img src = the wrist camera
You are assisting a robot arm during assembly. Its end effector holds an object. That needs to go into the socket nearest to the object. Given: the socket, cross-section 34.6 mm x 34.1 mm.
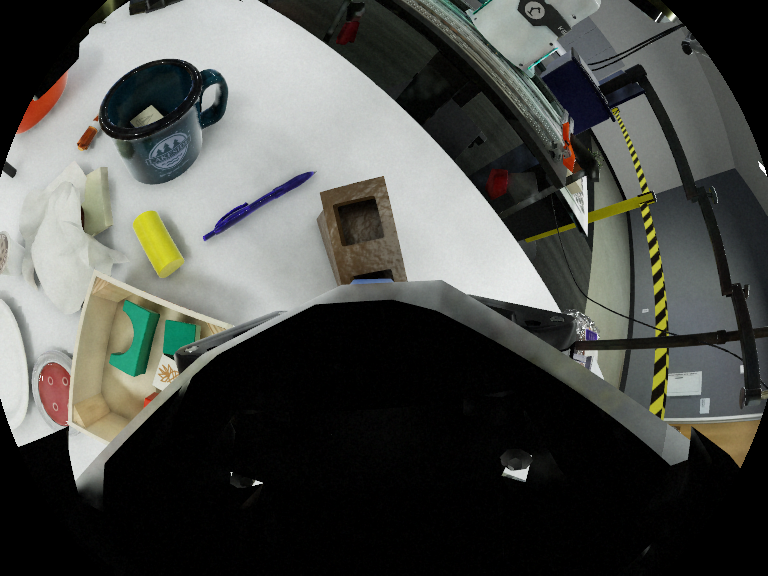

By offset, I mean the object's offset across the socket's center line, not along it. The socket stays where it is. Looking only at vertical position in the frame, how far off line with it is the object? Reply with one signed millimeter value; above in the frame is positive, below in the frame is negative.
-1.6 mm

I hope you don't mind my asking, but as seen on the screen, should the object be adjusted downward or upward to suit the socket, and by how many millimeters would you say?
Upward, 1.6 mm

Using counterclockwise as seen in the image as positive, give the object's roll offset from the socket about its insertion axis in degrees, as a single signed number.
-10

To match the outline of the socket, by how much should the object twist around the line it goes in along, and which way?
Anticlockwise, 10°.
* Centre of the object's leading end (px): (373, 298)
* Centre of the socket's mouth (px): (375, 293)

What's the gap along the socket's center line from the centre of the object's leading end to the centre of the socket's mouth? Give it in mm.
Unclear when looking along the axis: about 0 to 15 mm. A look from the side would help.
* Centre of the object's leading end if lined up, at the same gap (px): (374, 296)
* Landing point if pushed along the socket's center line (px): (374, 295)
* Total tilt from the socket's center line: 7°
